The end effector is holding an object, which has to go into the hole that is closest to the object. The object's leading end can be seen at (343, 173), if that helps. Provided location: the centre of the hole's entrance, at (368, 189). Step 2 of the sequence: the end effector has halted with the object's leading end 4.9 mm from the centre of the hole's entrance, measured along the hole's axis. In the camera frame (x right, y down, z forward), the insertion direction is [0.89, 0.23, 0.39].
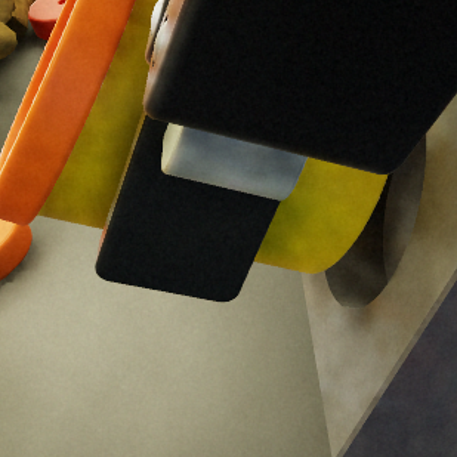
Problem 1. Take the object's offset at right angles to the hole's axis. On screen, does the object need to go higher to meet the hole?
No
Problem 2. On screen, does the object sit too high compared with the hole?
Yes
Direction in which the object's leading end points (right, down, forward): [0.85, 0.37, 0.38]
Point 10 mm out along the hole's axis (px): (318, 179)
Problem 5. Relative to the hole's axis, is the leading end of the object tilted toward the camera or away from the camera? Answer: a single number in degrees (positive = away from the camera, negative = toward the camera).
1.0
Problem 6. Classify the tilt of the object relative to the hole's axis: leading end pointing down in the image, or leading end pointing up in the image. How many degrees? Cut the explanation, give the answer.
8.7 degrees down
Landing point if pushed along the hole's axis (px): (368, 178)
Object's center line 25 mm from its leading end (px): (217, 125)
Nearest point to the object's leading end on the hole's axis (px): (344, 184)
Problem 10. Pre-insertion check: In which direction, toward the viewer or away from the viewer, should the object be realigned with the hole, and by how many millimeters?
Toward the viewer, 1.3 mm
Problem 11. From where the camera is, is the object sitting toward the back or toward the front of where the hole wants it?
back
